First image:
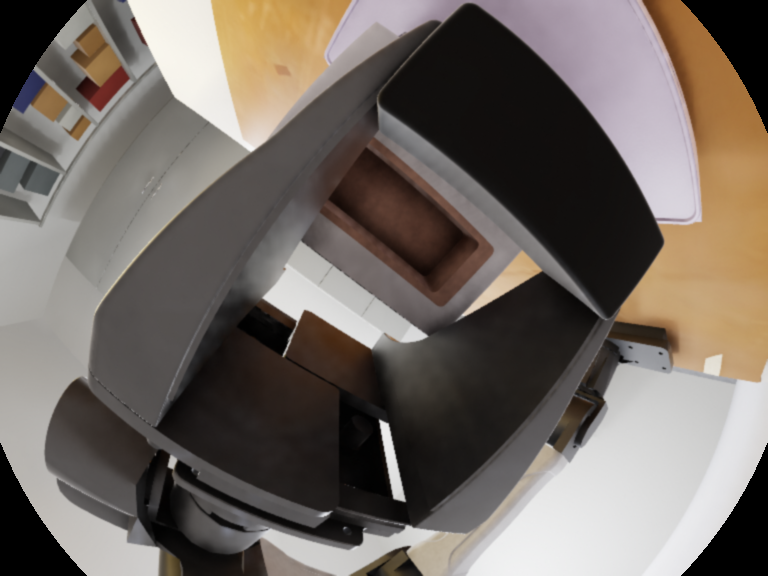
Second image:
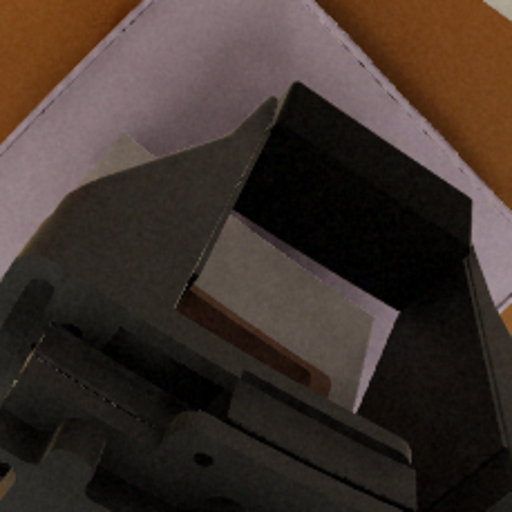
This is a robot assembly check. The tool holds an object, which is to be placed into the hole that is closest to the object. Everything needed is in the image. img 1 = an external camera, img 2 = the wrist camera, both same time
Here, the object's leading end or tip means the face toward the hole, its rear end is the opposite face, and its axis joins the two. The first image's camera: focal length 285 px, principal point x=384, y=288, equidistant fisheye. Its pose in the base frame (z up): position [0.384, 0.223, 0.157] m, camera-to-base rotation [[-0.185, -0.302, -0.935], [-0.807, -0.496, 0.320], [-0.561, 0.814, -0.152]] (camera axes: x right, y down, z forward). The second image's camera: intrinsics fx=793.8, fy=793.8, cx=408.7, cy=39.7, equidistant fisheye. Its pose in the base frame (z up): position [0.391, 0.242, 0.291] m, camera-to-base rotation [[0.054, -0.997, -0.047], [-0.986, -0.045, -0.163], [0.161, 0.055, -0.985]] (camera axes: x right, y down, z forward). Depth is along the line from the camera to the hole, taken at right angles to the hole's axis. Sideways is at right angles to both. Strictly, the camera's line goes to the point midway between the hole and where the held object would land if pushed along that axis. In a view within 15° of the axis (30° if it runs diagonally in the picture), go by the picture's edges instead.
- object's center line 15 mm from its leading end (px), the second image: x=355, y=195
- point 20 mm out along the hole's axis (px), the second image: x=255, y=300
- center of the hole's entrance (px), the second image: x=208, y=344
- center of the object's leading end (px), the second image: x=317, y=233
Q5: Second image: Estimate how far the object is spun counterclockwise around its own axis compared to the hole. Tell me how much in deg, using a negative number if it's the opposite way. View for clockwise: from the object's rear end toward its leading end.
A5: +4
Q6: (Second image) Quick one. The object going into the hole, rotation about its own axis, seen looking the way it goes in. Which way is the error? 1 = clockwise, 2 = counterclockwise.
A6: 2
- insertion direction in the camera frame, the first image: [-0.06, -0.38, 0.92]
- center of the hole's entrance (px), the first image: x=396, y=215
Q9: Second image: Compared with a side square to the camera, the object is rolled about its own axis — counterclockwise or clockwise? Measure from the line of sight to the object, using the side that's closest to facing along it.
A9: counterclockwise
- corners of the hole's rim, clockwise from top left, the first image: x=351, y=129, x=480, y=244, x=434, y=294, x=302, y=189
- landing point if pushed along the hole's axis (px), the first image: x=460, y=170
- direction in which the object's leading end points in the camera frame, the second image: [-0.61, 0.68, 0.40]
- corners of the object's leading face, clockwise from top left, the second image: x=237, y=148, x=408, y=259, x=400, y=316, x=213, y=200
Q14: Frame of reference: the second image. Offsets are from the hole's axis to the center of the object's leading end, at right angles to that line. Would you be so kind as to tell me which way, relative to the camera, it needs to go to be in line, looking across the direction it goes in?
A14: Toward the camera
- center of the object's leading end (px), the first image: x=501, y=170
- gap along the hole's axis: 27.1 mm
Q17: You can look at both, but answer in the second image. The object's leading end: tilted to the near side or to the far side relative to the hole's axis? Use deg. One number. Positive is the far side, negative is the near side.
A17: +3
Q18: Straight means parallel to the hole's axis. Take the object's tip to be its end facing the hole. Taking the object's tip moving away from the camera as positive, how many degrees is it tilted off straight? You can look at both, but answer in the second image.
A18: 3°
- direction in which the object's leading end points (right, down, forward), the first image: [-0.01, -0.40, 0.92]
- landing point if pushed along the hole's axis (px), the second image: x=255, y=294
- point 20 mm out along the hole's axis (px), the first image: x=405, y=227
